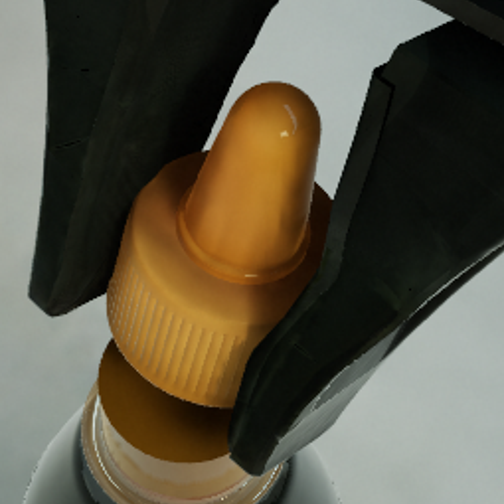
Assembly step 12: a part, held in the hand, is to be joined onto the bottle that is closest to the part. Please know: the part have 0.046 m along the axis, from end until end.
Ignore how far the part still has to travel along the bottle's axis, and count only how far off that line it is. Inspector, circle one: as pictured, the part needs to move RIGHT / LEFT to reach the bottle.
Left

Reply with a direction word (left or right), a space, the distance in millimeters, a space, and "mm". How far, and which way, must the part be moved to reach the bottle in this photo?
left 3.7 mm

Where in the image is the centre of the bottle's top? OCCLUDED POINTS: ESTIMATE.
(185, 380)

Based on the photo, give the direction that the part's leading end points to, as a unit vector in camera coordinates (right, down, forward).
[-0.07, 0.59, 0.80]

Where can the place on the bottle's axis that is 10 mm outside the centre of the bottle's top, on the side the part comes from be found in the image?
(186, 352)

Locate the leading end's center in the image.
(215, 315)

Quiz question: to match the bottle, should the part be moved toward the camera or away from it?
Toward it

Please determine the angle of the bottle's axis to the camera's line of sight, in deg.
23.1 deg

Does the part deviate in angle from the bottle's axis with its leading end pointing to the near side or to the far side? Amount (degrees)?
Near side, 10.7 deg

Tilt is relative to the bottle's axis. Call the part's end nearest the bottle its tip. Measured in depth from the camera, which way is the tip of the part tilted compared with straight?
Toward the camera

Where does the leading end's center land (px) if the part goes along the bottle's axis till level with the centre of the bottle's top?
(213, 347)
